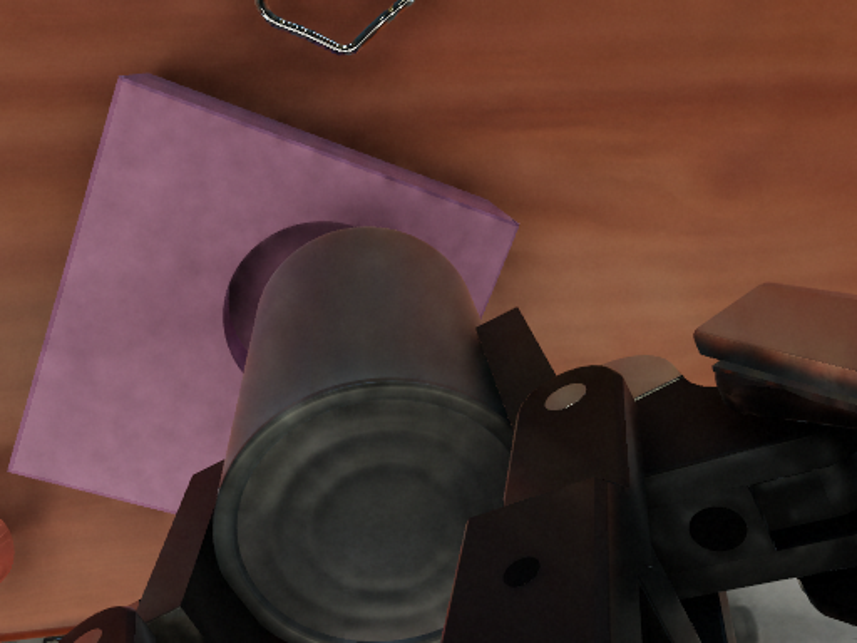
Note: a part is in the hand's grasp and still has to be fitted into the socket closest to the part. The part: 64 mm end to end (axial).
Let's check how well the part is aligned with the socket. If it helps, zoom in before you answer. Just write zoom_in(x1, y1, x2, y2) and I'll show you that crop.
zoom_in(130, 143, 630, 643)
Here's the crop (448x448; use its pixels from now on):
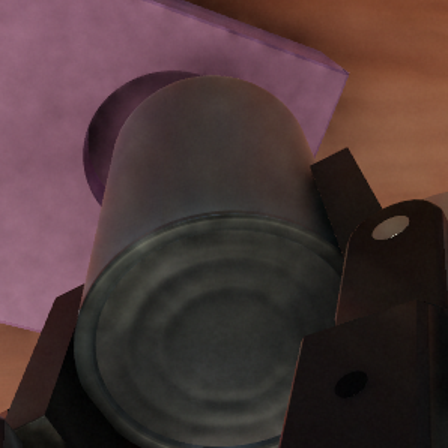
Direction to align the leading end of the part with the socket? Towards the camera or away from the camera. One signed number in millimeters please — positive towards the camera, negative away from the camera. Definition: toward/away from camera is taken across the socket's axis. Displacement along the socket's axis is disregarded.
-3.6
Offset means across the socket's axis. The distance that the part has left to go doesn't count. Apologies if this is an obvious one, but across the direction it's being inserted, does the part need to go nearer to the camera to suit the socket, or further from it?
further
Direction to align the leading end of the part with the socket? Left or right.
Left
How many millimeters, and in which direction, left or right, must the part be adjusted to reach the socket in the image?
8.3 mm, left
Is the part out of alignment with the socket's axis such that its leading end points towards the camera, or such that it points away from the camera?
Towards
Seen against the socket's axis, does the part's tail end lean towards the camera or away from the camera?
Away
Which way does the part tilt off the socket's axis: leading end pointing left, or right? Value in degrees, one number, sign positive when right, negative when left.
2.9
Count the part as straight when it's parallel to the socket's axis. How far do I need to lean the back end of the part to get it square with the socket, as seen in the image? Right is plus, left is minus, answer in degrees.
2.9°
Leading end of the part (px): (212, 168)
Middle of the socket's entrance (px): (173, 158)
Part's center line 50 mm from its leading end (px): (224, 296)
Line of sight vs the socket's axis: 17.0 degrees
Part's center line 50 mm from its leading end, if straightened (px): (236, 266)
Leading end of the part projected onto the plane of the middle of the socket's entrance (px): (204, 138)
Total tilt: 6.3 degrees
